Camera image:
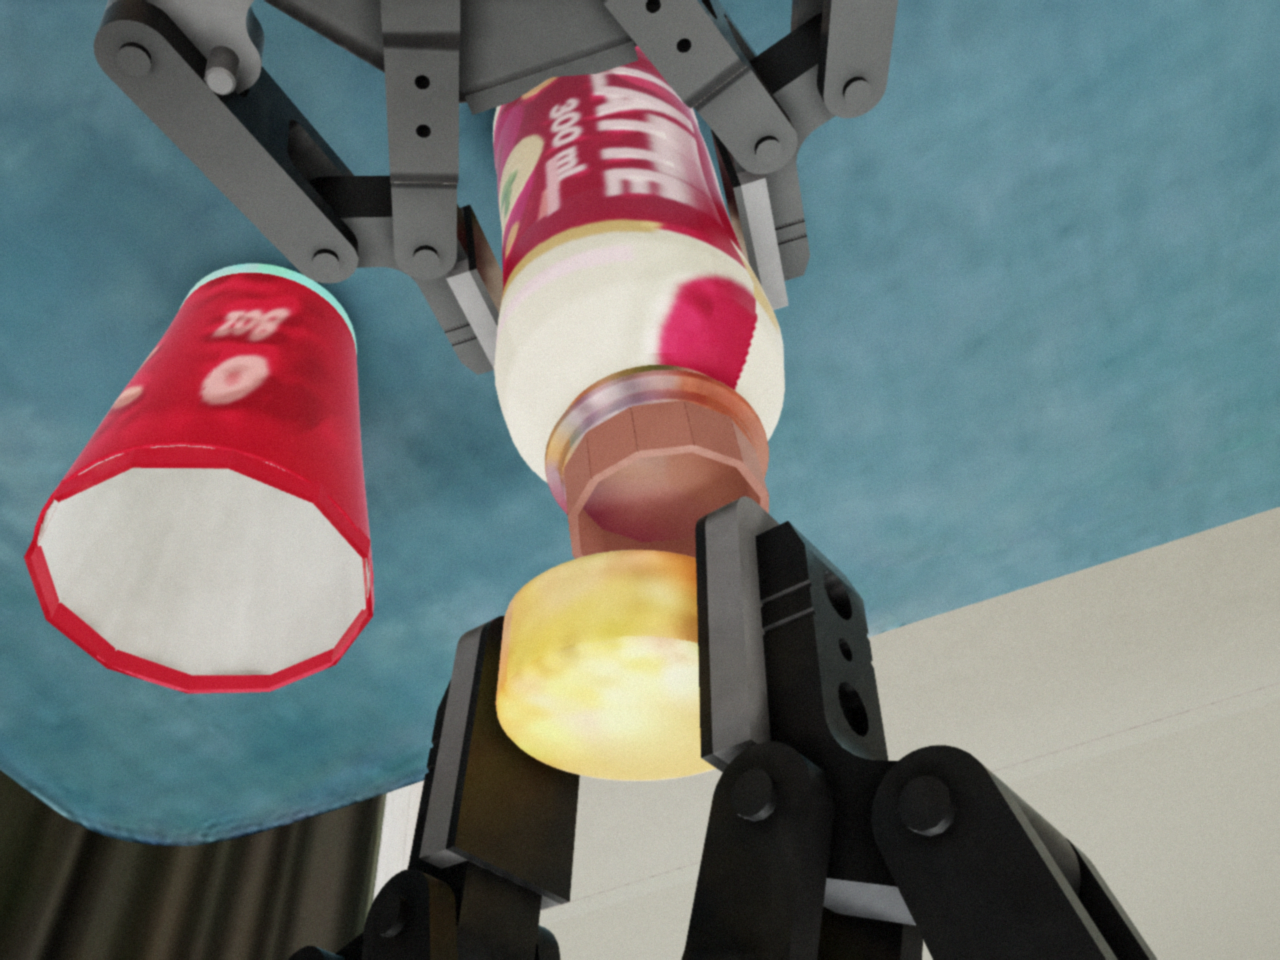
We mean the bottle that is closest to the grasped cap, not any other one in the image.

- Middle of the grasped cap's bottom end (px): (637, 624)
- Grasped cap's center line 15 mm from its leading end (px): (635, 714)
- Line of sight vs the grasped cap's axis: 55°
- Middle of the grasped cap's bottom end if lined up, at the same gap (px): (688, 622)
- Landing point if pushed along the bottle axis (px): (623, 527)

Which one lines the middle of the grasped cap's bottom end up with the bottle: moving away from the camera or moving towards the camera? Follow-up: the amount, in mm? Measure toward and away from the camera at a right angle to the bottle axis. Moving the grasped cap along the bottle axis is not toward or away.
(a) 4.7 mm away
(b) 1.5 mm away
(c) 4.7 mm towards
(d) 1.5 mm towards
b

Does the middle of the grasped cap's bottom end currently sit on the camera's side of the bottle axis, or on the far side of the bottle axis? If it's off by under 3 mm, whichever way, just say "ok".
ok

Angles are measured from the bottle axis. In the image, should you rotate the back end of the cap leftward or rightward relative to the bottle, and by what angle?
Rightward, 8°

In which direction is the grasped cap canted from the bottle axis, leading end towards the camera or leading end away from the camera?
Towards

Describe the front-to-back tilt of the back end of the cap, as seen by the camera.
Leaning away from the camera
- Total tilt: 11°
